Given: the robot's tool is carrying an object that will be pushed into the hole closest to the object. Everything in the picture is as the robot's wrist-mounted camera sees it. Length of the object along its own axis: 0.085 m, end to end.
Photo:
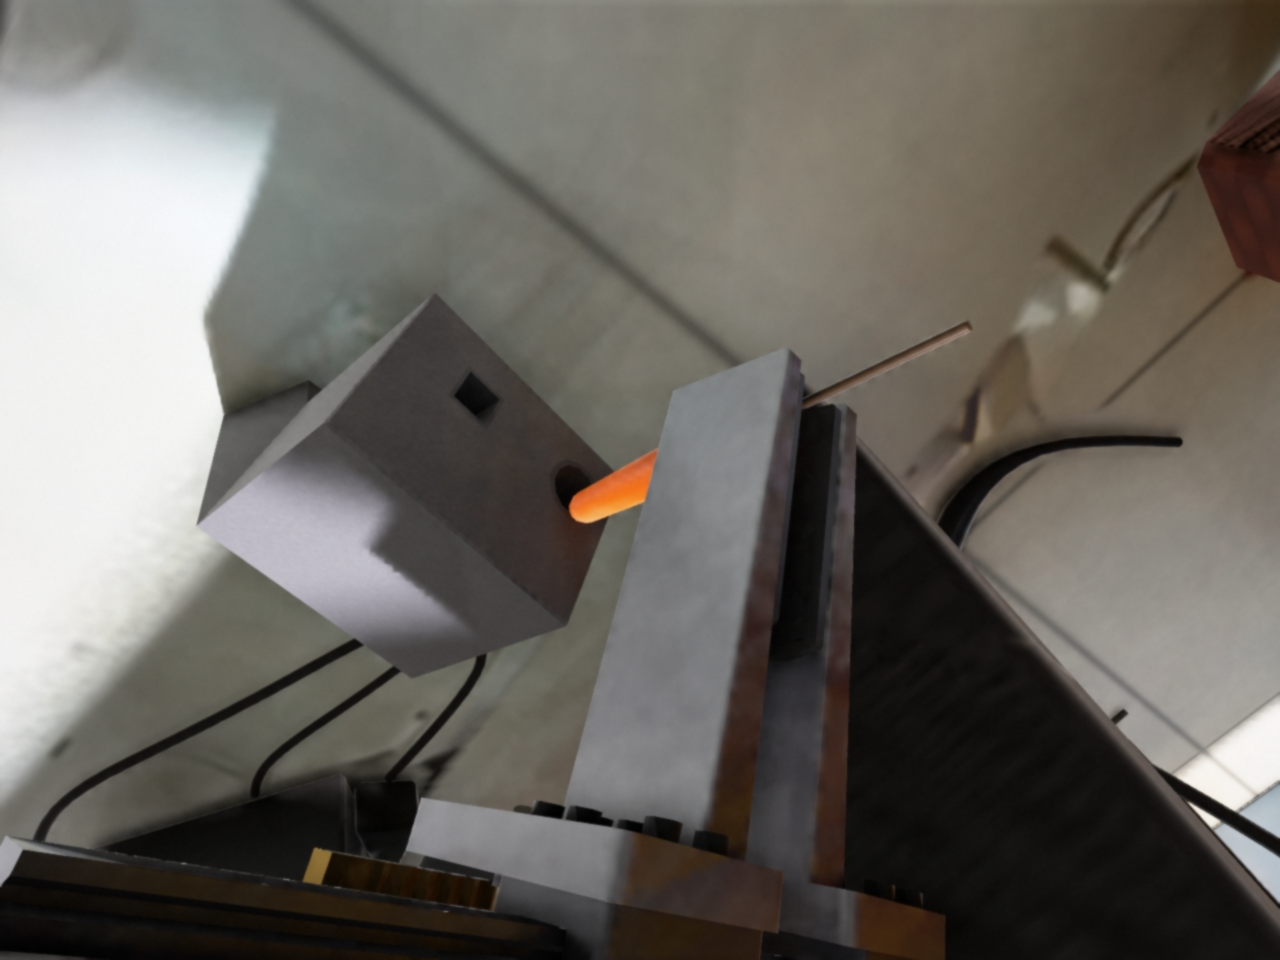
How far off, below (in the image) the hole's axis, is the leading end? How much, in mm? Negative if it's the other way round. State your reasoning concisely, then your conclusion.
Leading end at (577, 510), hole at (575, 491)
Gap along the axis ≈ 1.8 mm
Pushed straight in, it lands at (572, 513)
Its miss has a component of 18.7 px toward the bottom of the picture
Scale that way ≈ 4.6 px/mm
Offset = 18.7 / 4.6 = 4.1 mm
Answer: 4.1

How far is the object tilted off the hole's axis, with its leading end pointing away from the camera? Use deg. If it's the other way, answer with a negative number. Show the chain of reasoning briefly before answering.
If it were straight, the object would be seen about 48° from end-on
It's seen about 49° from end-on
Its back end leans 49 - 48 = 1° further from the camera, so its leading end points nearer to the camera
Answer: -1

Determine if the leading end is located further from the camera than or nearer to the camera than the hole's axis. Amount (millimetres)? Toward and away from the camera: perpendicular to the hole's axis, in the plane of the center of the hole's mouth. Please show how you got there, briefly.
Leading end at (577, 510), hole at (575, 491)
Gap along the axis ≈ 1.8 mm
Pushed straight in, it lands at (572, 513)
Its miss has a component of 12.8 px nearer to the camera
Scale that way ≈ 3.08 px/mm
Offset = 12.8 / 3.08 = 4.2 mm
Answer: 4.2 mm nearer

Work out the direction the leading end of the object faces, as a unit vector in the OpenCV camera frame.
[-0.73, 0.35, 0.59]

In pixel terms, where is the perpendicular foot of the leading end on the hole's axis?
(581, 488)
